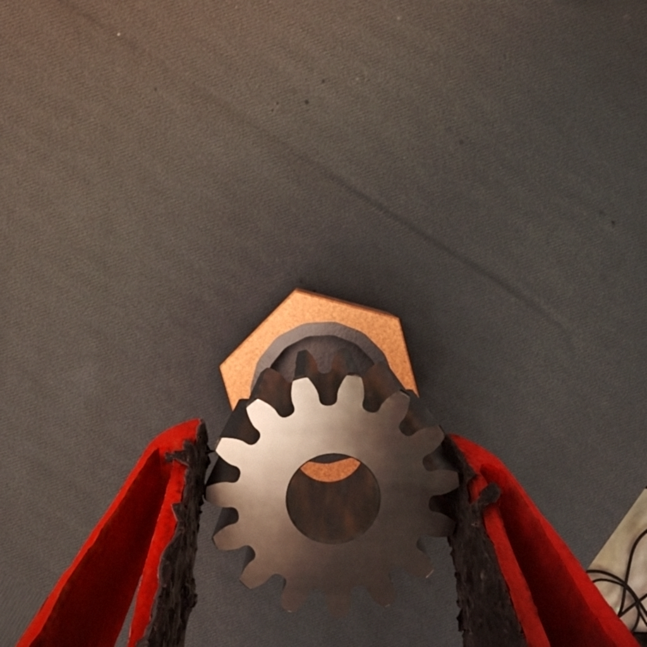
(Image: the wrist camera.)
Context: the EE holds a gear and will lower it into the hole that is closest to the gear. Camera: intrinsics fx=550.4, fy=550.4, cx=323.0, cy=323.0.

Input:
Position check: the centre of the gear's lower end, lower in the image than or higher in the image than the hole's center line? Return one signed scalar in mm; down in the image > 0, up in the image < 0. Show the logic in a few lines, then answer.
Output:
Leading end at (328, 446), hole at (323, 393)
Gap along the axis ≈ 91.5 mm
Pushed straight in, it lands at (319, 368)
Its miss has a component of 25.3 px up in the image
Scale that way ≈ 2.62 px/mm
Offset = 25.3 / 2.62 = 9.7 mm
Answer: -9.7
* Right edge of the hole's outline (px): (382, 392)
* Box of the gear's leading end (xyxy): [227, 348, 428, 542]
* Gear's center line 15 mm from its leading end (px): (331, 474)
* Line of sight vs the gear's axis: 19 degrees
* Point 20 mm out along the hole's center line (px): (324, 406)
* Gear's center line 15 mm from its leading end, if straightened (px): (331, 473)
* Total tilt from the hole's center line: 1 degree
